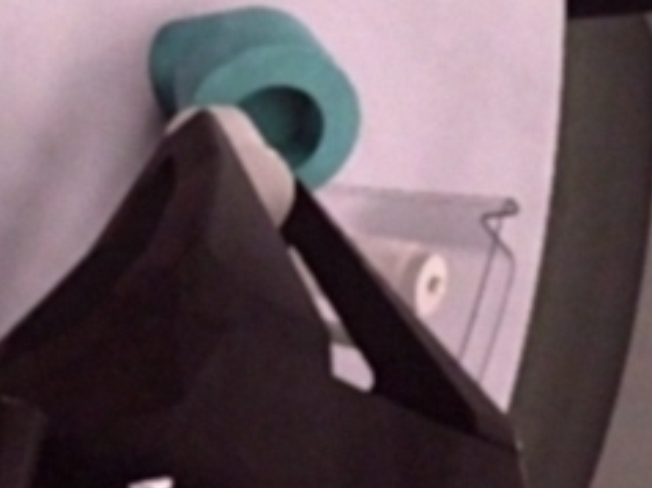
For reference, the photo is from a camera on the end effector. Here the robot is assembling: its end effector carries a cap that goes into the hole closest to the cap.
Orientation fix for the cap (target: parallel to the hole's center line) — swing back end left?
yes
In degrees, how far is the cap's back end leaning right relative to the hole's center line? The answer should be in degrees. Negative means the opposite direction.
5
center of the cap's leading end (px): (209, 148)
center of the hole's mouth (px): (274, 132)
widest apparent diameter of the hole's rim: 104 px
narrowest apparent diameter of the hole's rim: 88 px
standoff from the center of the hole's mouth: 3.6 mm
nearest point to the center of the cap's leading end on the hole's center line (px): (277, 139)
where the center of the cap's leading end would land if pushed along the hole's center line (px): (207, 141)
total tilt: 6°
